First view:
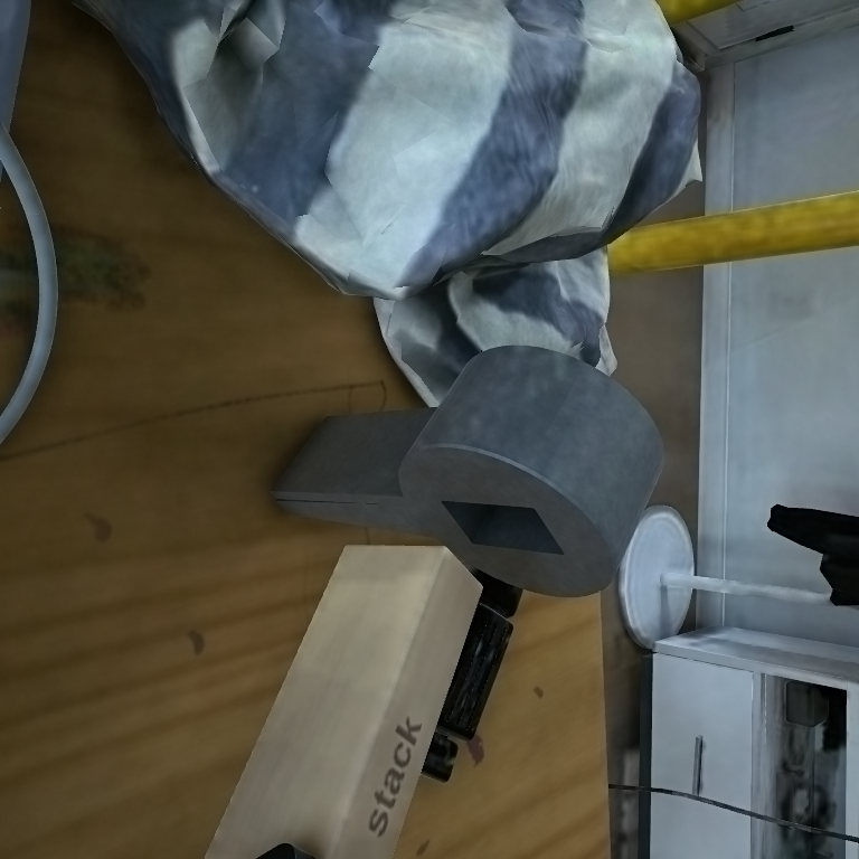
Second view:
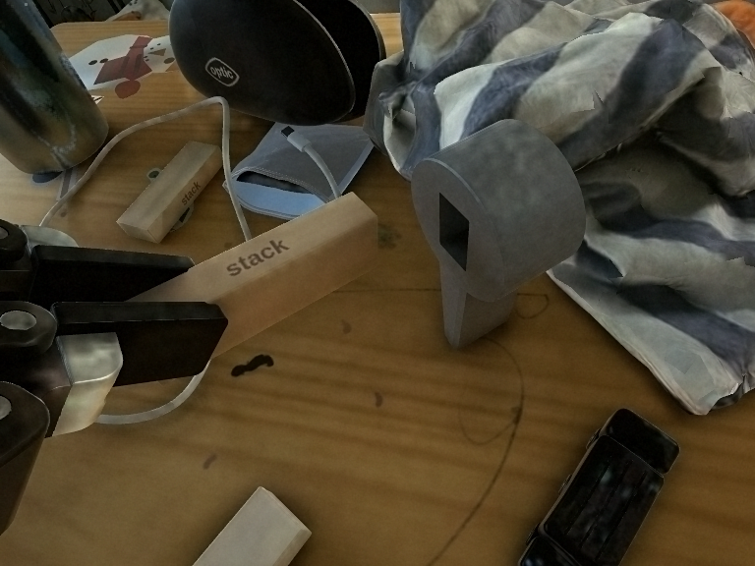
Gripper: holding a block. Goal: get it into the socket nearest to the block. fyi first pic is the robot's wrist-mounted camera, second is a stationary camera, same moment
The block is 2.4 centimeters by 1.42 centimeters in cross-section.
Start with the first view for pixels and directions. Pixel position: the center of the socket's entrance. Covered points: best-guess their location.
(501, 527)
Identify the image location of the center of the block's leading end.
(413, 564)
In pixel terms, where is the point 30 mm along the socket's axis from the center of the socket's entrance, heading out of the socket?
(434, 648)
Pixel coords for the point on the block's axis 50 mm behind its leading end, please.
(302, 845)
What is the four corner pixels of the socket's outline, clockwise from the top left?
(440, 500), (533, 507), (565, 555), (472, 543)
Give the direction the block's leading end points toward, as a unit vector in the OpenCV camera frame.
[0.33, -0.78, 0.53]
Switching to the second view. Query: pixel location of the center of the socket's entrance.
(453, 233)
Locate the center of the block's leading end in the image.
(366, 230)
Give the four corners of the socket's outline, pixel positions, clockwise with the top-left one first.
(439, 191), (469, 221), (465, 272), (439, 243)
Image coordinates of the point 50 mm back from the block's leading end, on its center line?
(224, 303)
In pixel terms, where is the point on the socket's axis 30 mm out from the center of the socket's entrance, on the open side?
(372, 277)
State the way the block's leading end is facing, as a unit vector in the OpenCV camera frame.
[0.81, -0.47, 0.35]
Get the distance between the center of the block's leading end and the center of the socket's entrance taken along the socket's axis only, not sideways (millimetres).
22.5 mm
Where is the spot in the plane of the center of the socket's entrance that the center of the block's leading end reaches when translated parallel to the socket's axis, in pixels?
(423, 200)
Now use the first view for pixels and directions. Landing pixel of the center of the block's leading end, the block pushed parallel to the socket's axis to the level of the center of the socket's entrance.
(468, 474)
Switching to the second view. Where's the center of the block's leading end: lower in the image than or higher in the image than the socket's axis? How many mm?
higher, 14.3 mm
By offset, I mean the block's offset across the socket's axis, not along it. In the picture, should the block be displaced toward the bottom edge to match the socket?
Yes
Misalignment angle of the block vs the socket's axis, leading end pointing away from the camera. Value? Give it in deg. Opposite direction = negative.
+9
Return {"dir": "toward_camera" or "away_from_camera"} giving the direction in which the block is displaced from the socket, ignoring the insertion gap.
{"dir": "away_from_camera"}
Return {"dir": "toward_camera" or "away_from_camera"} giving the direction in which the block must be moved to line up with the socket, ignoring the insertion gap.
{"dir": "toward_camera"}
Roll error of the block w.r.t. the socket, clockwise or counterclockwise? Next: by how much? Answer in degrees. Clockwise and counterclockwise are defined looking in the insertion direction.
clockwise, 2°
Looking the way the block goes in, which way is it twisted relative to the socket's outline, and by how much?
Clockwise, 2°
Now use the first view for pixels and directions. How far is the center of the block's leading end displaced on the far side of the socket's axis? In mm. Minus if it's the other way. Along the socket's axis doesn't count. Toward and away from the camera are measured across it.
-12.8
